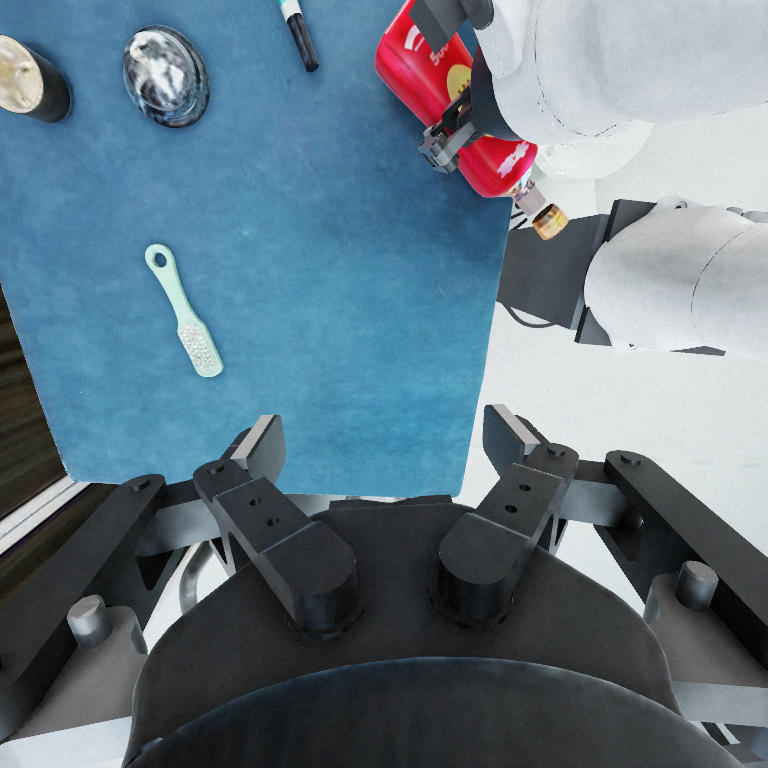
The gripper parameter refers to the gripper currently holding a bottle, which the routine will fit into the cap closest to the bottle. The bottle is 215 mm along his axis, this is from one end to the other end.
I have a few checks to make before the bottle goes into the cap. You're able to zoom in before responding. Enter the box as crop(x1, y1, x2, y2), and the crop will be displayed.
crop(470, 150, 580, 260)
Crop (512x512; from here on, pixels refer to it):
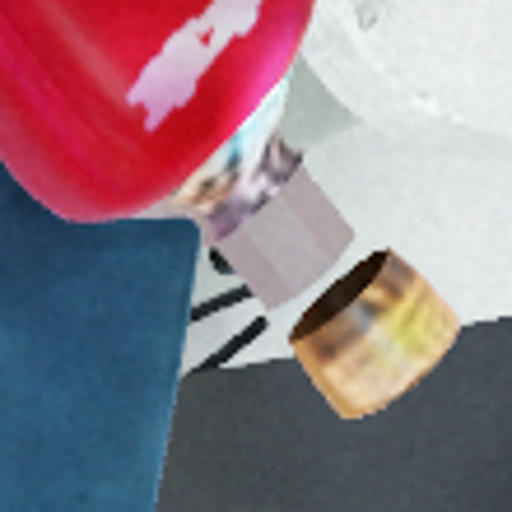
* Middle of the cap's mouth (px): [338, 295]
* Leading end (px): [309, 269]
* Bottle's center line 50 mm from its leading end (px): [178, 102]
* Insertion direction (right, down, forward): [0.74, 0.62, 0.25]
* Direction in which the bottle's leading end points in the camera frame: [0.73, 0.60, 0.32]
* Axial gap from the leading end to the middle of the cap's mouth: 8.9 mm
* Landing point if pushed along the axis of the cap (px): [332, 297]
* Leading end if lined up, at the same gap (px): [315, 267]
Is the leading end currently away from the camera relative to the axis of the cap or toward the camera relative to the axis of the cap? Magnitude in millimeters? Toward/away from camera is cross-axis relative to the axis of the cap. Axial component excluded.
Can't tell exactly from this view: probably between 3.0 mm toward and 16.0 mm away. A closer look or another angle would help.
